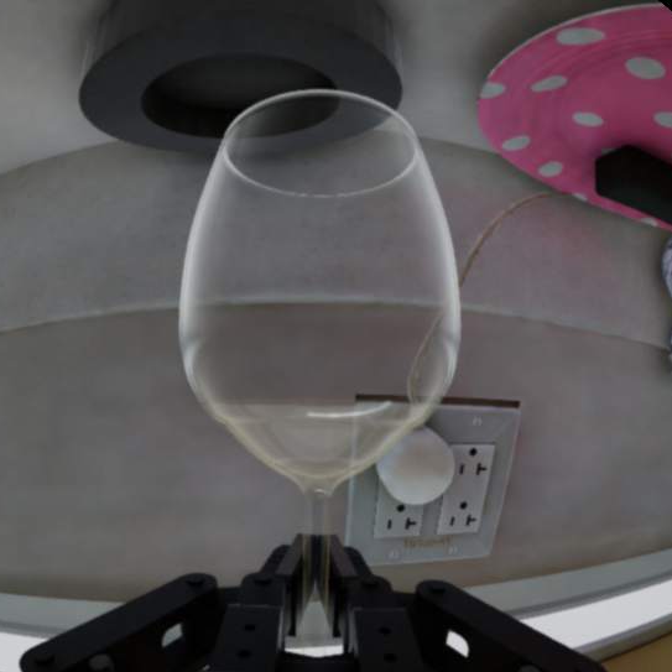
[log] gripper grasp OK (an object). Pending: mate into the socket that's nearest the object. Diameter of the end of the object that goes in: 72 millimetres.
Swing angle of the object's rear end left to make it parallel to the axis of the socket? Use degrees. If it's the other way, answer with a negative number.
-1

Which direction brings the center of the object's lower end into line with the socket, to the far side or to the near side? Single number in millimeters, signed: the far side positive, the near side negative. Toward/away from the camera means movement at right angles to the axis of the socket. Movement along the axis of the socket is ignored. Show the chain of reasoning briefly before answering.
Leading end at (320,151), socket at (240,103)
Gap along the axis ≈ 26.4 mm
Pushed straight in, it lands at (320,90)
Its miss has a component of 12.7 px to the near side
Scale that way ≈ 1.2 px/mm
Offset = 12.7 / 1.2 = 10.6 mm
Final answer: 10.6

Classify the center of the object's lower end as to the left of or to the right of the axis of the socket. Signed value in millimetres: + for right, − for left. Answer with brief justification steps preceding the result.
Leading end at (320,151), socket at (240,103)
Gap along the axis ≈ 26.4 mm
Pushed straight in, it lands at (320,90)
Its miss has a component of 80.0 px right
Scale that way ≈ 2.81 px/mm
Offset = 80.0 / 2.81 = 28.5 mm
Final answer: 28.5

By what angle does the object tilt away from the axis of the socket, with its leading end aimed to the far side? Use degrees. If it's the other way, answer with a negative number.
15

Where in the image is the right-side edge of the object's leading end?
(414,162)

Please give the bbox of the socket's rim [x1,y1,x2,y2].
[140, 53, 339, 138]

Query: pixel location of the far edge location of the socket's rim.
(246,138)

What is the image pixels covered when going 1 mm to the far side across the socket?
1.1

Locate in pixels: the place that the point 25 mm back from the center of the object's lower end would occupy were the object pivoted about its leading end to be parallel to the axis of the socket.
(320,217)

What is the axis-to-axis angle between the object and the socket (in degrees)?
15°
